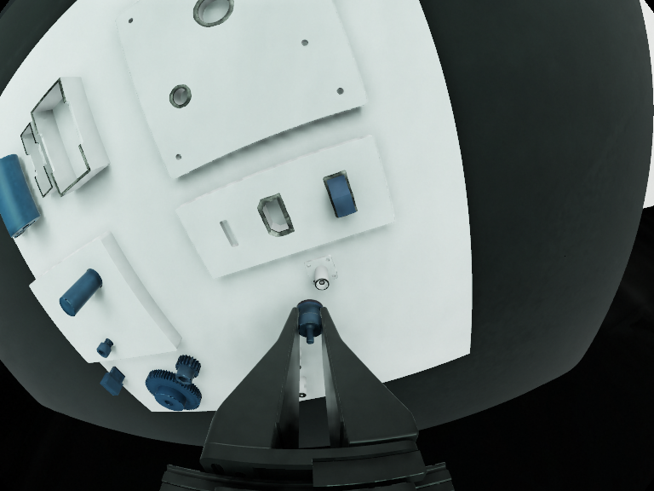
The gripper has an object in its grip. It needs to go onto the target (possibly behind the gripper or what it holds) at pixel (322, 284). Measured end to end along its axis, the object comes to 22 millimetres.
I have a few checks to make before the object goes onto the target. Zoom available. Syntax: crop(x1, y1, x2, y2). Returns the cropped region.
crop(270, 260, 380, 370)
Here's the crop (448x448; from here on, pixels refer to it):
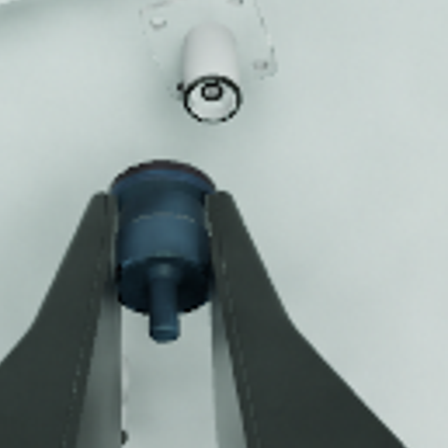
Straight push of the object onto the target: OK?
No. Tilt the object's tail end 9° towards the camera, pivoting on its leading end. Move the object 7 mm right and 1 mm towards the camera. Then guide it straight on.
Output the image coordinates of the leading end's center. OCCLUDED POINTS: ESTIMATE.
[162, 195]
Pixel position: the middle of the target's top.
[212, 101]
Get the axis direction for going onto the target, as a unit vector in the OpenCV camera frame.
[-0.04, -0.46, 0.89]
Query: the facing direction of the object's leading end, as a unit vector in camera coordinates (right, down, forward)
[-0.05, -0.59, 0.81]
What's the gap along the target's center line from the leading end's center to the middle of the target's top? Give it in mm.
20 mm
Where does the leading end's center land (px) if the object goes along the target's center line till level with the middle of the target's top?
[163, 105]
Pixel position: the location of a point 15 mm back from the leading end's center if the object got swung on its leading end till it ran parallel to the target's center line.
[161, 276]
